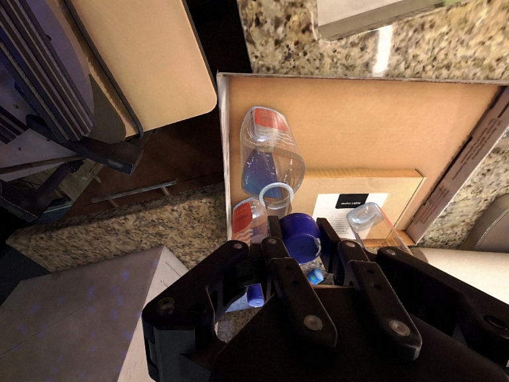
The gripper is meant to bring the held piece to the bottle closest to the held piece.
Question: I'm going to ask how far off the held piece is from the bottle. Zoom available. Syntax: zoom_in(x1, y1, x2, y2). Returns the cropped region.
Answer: zoom_in(210, 110, 360, 260)
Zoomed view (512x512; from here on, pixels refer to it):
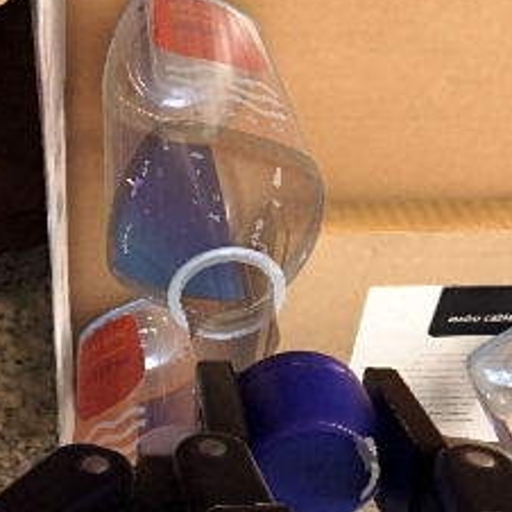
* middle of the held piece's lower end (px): (293, 404)
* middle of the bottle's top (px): (236, 342)
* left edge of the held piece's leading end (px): (224, 417)
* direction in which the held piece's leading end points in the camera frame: [0.00, -0.52, 0.85]
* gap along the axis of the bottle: 37 mm

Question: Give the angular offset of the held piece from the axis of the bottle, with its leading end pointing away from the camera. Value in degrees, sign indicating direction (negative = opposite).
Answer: 8.9

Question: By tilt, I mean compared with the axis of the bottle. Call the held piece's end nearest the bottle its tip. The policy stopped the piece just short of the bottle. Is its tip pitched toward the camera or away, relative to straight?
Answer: Its tip is pitched away from the camera.

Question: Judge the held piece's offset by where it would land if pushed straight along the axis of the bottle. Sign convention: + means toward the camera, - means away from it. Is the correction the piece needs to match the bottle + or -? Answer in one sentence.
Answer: The correction is -.

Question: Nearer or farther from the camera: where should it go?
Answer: farther
